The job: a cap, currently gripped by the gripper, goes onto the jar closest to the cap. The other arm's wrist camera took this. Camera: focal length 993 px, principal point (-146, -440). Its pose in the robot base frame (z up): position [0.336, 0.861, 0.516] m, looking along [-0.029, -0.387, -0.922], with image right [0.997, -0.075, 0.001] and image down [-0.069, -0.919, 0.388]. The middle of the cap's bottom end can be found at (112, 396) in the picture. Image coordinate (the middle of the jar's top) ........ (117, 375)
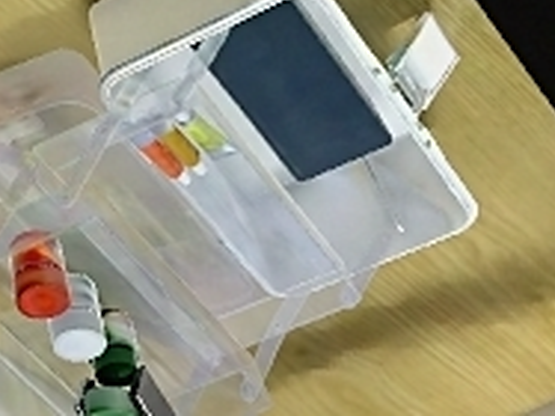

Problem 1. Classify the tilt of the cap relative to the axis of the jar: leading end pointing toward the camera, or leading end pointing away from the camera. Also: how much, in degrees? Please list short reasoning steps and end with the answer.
If it were straight, the cap would be seen about 63° from end-on
It's seen about 73° from end-on
Its tail end leans 73 - 63 = 10° away from the camera, so its leading end points toward the camera
Final answer: Toward, 10°
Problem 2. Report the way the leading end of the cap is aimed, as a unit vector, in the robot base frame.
[0.11, 0.19, -0.98]
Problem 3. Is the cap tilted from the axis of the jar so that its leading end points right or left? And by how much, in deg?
Right, 8°
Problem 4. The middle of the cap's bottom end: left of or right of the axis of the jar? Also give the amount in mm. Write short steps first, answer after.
Leading end at (112, 396), jar at (117, 375)
Gap along the axis ≈ 13.7 mm
Pushed straight on, it lands at (106, 371)
Its miss has a component of 9.6 px left
Scale that way ≈ 1.59 px/mm
Offset = 9.6 / 1.59 = 6.0 mm
Final answer: Left, 6.0 mm
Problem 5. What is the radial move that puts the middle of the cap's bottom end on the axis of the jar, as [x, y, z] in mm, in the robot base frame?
[6.8, -4.6, 0.0]
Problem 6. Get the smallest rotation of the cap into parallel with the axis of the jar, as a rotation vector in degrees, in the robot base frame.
[-11, 6, 0]
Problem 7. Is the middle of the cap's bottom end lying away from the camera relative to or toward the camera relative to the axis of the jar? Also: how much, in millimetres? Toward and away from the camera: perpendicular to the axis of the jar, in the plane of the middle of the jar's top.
Unclear from this view: somewhere between 17.0 mm toward and 3.0 mm toward. I'd look again from closer, or from another side.
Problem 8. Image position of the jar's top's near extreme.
(114, 362)
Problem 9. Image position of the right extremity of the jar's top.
(139, 372)
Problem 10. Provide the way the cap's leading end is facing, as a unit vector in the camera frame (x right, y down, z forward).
[0.10, -0.56, 0.82]
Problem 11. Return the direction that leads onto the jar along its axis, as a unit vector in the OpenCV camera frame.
[0.00, -0.39, 0.92]
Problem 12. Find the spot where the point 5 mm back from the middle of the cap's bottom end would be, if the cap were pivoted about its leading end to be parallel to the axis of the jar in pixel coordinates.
(114, 406)
